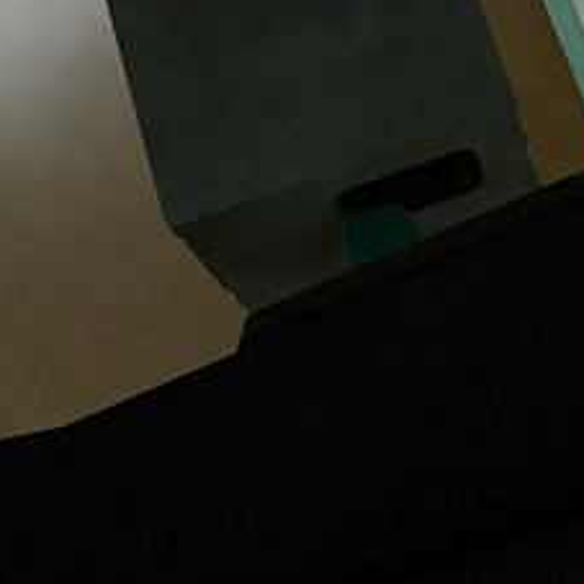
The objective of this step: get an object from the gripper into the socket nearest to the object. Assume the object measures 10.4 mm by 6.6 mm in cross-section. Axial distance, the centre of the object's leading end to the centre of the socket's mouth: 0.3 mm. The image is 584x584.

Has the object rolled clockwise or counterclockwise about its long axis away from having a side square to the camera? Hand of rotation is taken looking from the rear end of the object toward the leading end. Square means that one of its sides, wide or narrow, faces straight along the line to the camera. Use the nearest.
clockwise

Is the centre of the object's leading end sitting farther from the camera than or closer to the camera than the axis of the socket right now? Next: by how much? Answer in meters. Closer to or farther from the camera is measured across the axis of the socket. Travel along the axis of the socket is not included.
0.0015 m farther

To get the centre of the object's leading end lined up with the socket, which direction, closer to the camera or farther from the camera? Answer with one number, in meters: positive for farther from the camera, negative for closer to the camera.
-0.0015
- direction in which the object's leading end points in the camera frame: [-0.32, -0.87, 0.38]
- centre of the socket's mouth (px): (410, 191)
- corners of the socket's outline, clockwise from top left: (327, 196), (472, 145), (488, 186), (350, 234)

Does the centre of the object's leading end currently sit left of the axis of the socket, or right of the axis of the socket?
left
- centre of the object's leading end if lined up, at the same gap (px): (411, 194)

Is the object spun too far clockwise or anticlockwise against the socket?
clockwise

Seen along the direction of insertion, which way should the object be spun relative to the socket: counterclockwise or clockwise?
It should be spun counterclockwise.
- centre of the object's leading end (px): (372, 213)
